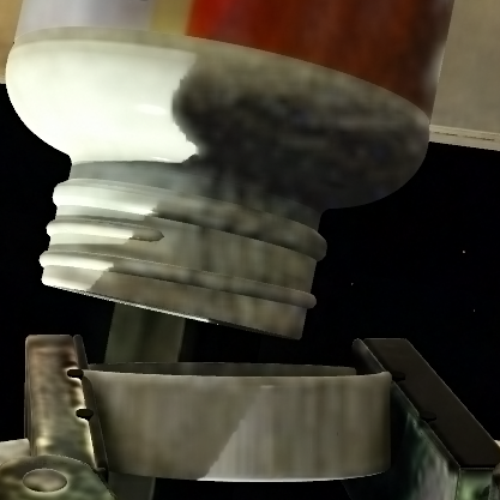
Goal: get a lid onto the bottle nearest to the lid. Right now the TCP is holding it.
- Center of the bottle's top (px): (169, 311)
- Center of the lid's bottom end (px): (227, 368)
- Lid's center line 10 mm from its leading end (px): (227, 449)
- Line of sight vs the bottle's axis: 89°
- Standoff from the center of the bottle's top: 0.6 cm
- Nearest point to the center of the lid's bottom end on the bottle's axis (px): (160, 353)
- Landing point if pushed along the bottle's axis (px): (236, 325)

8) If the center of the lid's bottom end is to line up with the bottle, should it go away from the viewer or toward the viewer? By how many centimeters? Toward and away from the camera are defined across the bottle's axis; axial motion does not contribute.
Can't tell exactly from this view: somewhere between 1.1 cm toward and 1.0 cm away. A closer look or another angle would help.

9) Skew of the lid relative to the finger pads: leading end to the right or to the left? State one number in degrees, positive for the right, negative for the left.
0

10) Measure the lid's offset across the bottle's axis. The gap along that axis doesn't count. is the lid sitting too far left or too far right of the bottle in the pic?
too far right

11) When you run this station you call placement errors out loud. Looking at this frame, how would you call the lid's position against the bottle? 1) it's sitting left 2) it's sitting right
2

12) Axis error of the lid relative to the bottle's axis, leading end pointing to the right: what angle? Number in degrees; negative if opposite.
-12

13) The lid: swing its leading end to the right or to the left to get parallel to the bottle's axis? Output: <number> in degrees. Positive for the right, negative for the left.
12
